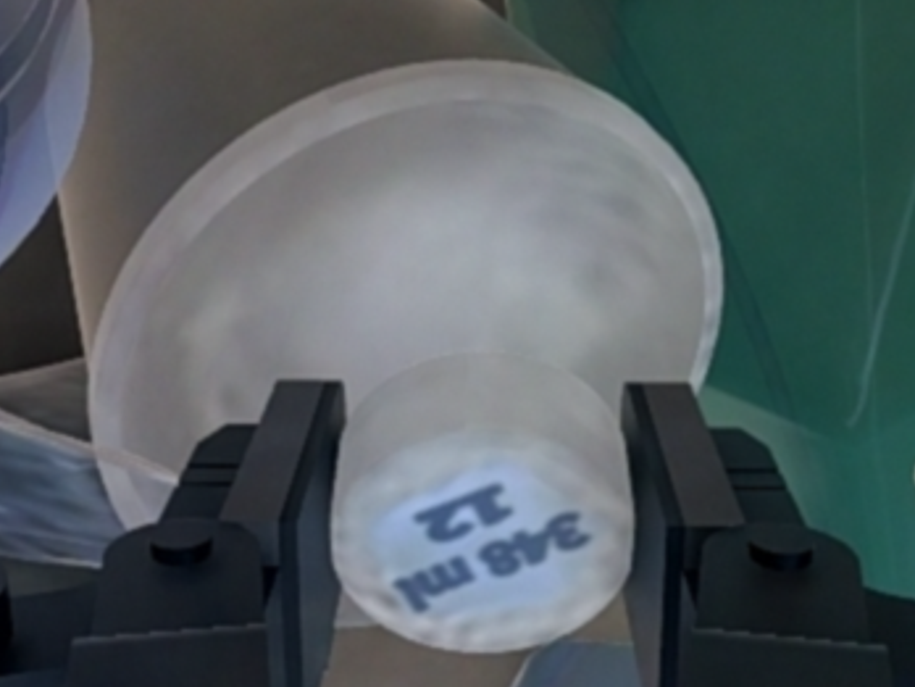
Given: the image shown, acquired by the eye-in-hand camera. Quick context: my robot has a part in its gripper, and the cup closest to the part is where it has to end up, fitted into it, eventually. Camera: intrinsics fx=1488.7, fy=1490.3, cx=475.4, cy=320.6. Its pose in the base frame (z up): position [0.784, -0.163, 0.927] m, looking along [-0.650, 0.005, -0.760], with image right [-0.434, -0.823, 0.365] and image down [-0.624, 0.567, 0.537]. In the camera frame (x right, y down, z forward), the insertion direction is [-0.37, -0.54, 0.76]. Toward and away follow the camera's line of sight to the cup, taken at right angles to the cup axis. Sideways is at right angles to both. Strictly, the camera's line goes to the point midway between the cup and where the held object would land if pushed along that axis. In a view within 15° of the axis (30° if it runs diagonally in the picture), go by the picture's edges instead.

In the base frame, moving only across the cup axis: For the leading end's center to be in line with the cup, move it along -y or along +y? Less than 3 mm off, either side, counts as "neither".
neither

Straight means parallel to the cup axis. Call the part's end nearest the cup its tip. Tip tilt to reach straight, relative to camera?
9.1° toward the camera.

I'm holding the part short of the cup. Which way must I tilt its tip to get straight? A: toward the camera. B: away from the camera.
A

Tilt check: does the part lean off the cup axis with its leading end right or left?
right

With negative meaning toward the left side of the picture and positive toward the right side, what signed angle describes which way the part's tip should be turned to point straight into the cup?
-19.4°

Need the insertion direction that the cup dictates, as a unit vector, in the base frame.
[0.00, 0.00, -1.00]

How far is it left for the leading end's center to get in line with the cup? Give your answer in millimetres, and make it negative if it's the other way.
0.2

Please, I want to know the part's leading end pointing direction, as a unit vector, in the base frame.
[-0.17, -0.32, -0.93]
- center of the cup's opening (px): (431, 382)
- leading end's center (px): (482, 463)
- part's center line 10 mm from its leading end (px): (482, 528)
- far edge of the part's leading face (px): (532, 561)
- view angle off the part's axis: 40.4°
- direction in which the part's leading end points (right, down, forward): [0.00, -0.57, 0.82]
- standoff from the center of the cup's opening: 15.0 mm
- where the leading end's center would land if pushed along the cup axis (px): (433, 382)
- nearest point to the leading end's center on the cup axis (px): (479, 462)
